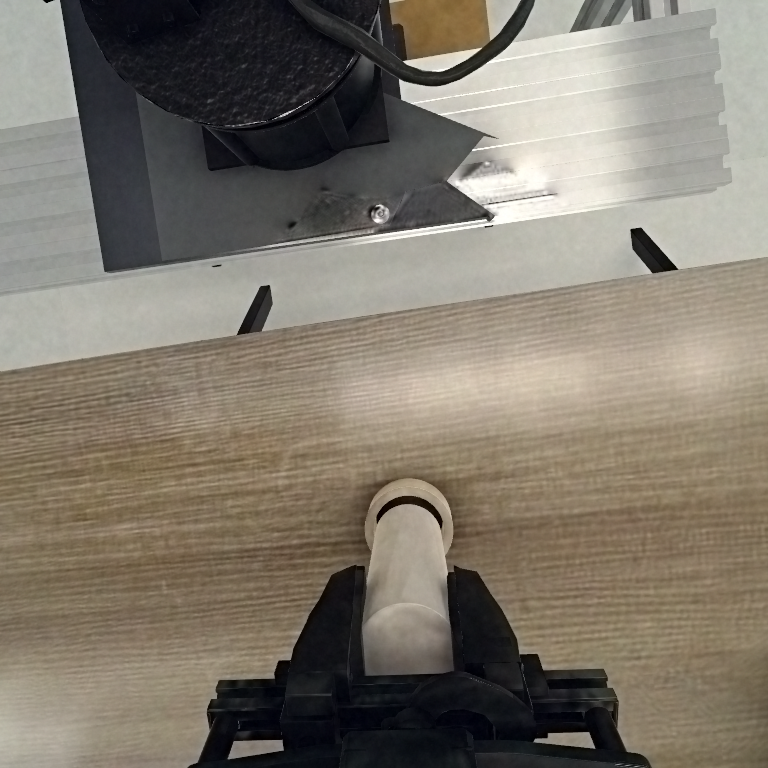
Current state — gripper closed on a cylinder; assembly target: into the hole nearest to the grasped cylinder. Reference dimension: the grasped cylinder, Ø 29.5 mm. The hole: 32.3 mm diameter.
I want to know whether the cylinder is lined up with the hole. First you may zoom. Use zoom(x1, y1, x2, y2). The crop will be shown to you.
zoom(250, 470, 480, 700)
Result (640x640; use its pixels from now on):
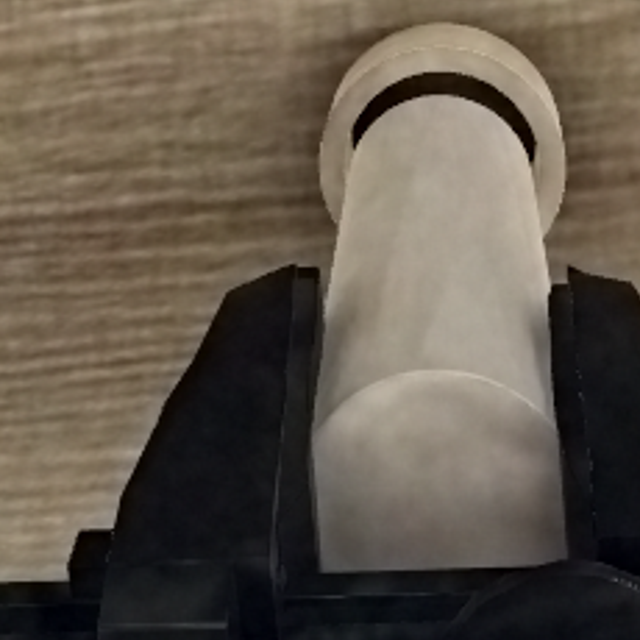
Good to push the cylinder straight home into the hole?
Yes. It's lined up and straight, so push it straight in.
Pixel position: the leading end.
(440, 183)
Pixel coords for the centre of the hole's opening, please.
(441, 168)
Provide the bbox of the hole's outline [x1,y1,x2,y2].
[346, 73, 538, 263]
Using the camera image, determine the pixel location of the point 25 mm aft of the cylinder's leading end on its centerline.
(439, 245)
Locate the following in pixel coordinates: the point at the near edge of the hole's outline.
(447, 71)
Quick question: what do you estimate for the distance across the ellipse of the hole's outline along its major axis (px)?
196
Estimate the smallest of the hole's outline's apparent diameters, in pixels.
189
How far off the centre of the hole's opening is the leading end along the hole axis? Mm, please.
7.9 mm
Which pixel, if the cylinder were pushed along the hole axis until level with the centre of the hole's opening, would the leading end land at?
(441, 166)
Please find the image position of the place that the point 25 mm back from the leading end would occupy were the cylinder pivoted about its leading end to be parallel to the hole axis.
(436, 245)
